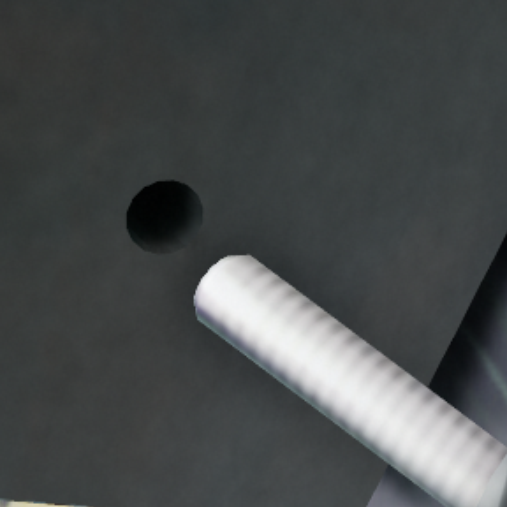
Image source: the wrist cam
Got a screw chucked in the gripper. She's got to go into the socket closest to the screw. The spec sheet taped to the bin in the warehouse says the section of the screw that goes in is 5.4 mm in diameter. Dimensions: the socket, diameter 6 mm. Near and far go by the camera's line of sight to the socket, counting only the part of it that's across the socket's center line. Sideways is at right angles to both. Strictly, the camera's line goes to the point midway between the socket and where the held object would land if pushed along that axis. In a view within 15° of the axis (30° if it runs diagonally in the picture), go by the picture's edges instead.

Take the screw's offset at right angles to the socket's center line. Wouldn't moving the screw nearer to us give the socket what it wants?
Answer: No
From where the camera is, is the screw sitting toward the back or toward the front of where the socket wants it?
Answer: front
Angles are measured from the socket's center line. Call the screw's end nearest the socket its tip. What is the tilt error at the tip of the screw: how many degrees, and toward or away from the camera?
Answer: 32° toward the camera
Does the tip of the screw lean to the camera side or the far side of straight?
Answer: It leans to the camera side, by 32°.
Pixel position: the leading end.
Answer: [216, 281]
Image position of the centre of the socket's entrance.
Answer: [165, 217]
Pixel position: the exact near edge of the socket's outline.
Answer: [138, 192]
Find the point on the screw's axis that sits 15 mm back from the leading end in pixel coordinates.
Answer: [395, 416]
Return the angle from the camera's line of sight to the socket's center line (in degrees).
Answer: 31°
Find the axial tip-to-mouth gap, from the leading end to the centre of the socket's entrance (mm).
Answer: 15.9 mm
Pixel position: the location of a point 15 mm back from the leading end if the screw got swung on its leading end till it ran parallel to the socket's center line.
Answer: [330, 389]
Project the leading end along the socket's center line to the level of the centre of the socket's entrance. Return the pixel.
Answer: [122, 192]
